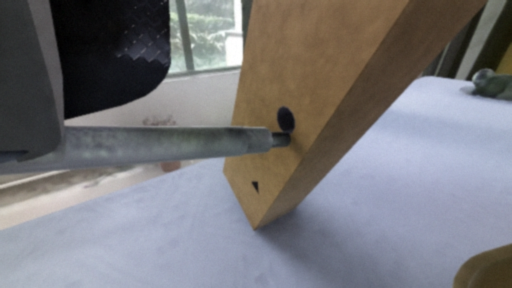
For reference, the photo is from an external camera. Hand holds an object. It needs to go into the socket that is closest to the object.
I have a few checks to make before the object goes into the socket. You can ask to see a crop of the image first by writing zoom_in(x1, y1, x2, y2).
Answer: zoom_in(220, 80, 330, 190)
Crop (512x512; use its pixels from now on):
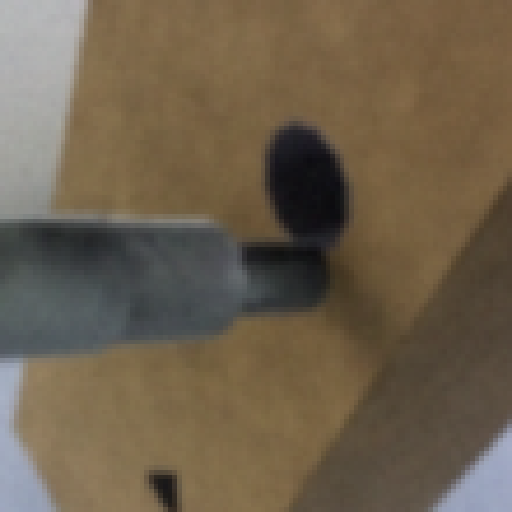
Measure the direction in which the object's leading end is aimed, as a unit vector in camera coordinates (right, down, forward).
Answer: [0.80, -0.03, 0.60]
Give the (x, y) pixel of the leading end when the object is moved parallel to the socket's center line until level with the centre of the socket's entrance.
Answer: x=318, y=271
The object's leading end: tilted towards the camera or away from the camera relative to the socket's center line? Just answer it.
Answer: away
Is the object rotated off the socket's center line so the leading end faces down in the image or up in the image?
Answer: down
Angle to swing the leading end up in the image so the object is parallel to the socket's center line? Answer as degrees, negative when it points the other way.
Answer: 13.0
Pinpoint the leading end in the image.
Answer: x=304, y=276
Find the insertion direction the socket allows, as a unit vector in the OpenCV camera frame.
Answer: [0.85, -0.28, 0.45]
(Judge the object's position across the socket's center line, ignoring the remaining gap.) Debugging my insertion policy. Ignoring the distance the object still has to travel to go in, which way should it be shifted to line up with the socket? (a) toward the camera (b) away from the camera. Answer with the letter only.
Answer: a
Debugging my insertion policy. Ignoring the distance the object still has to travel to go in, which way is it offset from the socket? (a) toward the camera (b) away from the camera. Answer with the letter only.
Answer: b
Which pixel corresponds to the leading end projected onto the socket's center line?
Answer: x=290, y=192
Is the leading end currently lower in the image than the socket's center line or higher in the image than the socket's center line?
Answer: lower
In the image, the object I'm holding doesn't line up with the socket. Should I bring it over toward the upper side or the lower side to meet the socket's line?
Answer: upper
